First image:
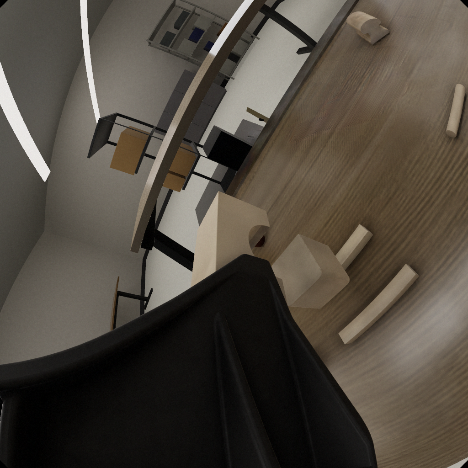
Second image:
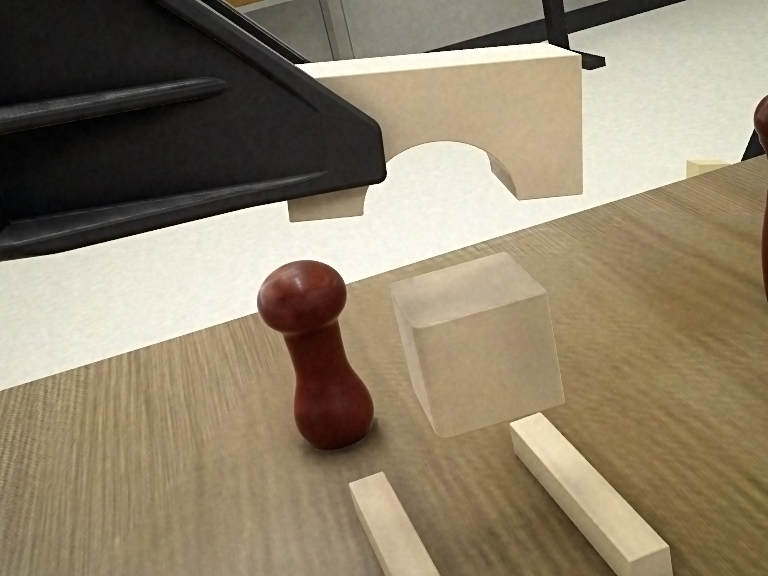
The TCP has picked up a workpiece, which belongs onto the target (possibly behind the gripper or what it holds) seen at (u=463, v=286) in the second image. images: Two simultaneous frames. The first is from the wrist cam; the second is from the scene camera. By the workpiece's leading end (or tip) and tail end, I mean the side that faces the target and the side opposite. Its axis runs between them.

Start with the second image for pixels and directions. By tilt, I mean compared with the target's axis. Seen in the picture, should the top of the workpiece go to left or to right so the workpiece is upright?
left

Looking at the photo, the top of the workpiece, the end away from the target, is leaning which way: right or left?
right

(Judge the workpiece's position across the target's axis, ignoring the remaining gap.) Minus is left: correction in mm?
3.2 mm

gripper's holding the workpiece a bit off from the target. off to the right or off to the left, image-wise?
to the left

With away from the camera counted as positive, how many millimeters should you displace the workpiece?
-2.8 mm

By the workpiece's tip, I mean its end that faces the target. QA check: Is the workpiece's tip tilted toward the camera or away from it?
The tip is tilted 4° toward the camera.

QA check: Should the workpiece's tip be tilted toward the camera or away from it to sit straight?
The tip should be tilted 4° away from the camera.

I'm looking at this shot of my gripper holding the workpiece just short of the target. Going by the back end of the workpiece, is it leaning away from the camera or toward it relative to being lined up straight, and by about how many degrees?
Away from the camera, 4°
